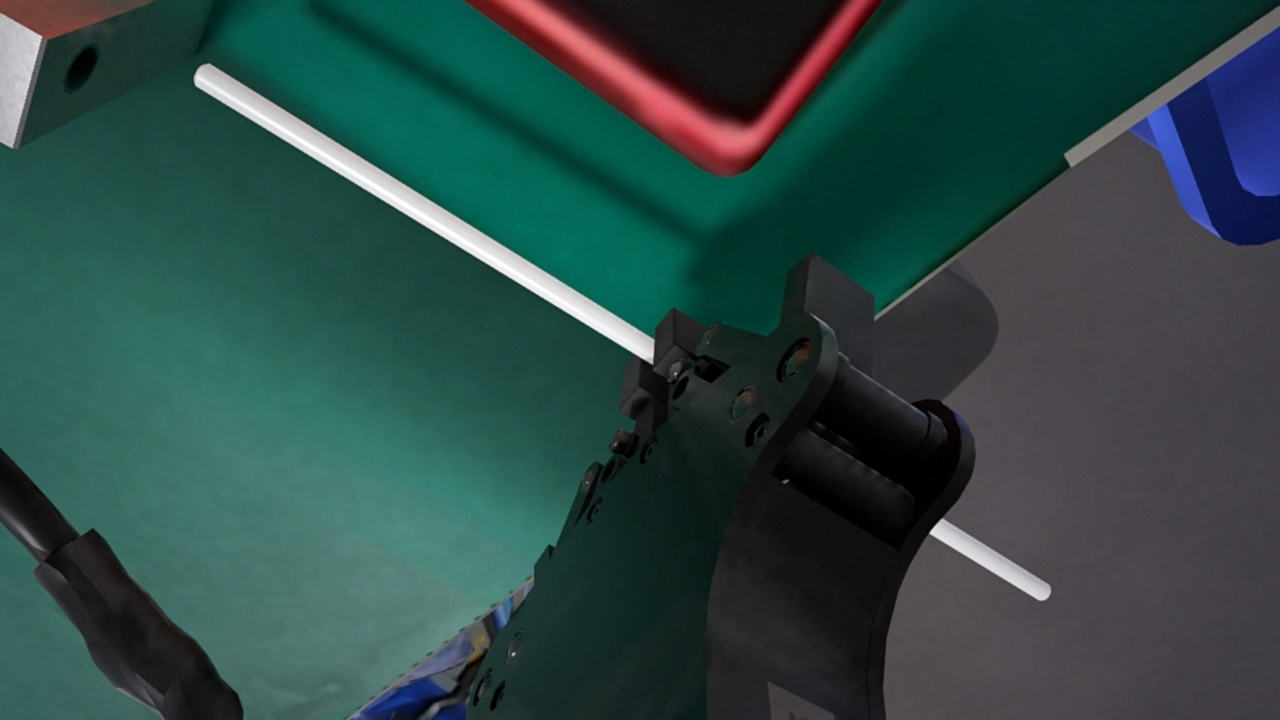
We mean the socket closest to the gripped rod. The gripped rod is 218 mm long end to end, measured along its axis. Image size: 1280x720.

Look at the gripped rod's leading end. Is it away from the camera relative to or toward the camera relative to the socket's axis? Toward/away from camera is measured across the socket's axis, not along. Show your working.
Leading end at (199, 73), socket at (82, 68)
Gap along the axis ≈ 10.3 mm
Pushed straight in, it lands at (140, 37)
Its miss has a component of 35.1 px away from the camera
Scale that way ≈ 2.47 px/mm
Offset = 35.1 / 2.47 = 14.2 mm
=> away
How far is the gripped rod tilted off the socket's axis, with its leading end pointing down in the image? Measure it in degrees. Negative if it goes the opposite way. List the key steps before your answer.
Leading end at (199, 73)
50 mm back along its center line: (449, 226)
If it were straight, that would be at (452, 221)
The difference has a component of 6.0 px down in the image
At about 5.1 px/mm, that's 6.0 / 5.1 = 1.2 mm
Its back end leans asin(1.2 / 50) = 1° that way, so its leading end points up in the image
=> -1
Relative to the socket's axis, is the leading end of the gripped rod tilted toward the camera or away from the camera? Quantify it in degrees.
3° away
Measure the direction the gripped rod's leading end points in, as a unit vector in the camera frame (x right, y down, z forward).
[-0.82, -0.50, -0.27]
